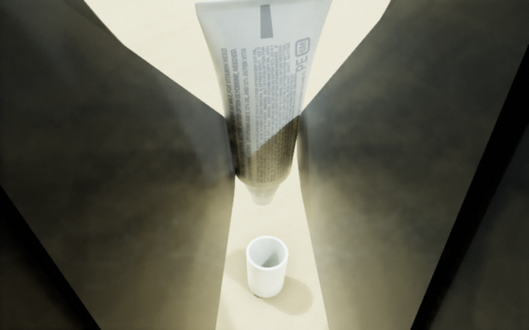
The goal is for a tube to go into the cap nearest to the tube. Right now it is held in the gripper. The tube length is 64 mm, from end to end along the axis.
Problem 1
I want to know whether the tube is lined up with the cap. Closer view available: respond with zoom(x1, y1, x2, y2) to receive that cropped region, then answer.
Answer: zoom(150, 90, 390, 330)
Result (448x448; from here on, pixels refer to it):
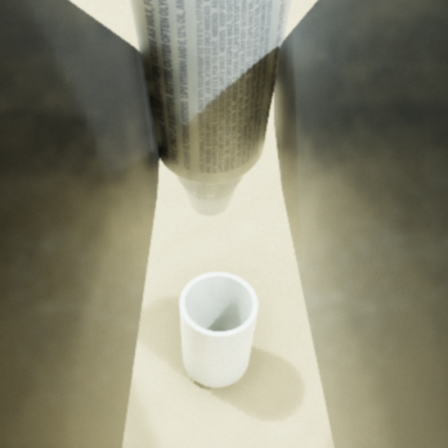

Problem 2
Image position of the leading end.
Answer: x=209, y=199

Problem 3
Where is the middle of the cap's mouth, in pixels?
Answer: x=218, y=302

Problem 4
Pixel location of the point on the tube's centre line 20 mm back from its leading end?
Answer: x=210, y=121

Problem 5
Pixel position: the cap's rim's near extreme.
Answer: x=217, y=331

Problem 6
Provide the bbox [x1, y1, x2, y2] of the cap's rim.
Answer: [185, 276, 252, 331]

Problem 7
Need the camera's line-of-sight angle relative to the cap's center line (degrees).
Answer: 37

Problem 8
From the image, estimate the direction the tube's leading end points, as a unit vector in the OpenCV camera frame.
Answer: [-0.01, 0.61, 0.79]

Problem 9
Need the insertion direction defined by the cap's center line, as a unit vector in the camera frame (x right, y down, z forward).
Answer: [-0.04, 0.76, 0.65]

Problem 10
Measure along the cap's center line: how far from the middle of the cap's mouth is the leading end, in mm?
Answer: 31 mm

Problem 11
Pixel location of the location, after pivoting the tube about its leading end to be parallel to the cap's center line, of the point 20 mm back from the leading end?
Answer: x=214, y=101

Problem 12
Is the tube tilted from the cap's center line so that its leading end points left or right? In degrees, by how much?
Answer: 1 degree right

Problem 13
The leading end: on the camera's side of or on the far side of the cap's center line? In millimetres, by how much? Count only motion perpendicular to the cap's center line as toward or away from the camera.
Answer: 3 mm to the camera's side

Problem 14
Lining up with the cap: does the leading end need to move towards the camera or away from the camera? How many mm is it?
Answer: 3 mm away

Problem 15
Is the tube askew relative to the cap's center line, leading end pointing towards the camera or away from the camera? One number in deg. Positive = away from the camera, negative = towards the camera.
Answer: 12

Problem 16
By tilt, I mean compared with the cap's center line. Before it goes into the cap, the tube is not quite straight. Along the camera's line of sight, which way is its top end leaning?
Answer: Toward the camera

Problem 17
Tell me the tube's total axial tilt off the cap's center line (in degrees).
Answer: 12
